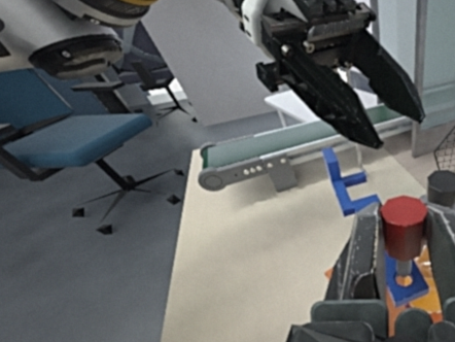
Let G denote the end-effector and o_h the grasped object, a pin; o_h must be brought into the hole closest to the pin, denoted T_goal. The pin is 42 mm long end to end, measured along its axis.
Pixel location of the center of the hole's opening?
(404,276)
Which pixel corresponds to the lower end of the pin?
(403,274)
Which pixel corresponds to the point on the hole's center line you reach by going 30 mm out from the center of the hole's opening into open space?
(404,239)
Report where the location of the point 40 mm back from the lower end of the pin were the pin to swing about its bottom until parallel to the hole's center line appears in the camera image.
(404,218)
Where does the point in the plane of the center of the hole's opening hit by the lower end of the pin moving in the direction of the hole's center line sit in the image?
(403,277)
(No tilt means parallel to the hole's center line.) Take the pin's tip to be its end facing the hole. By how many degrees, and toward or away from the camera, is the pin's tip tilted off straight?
5 degrees, toward the camera.
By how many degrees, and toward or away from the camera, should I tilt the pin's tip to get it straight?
5 degrees, away from the camera.
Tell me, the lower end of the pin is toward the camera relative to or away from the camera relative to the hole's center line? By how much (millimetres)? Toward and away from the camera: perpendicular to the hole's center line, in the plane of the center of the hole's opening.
toward, 0.1 mm
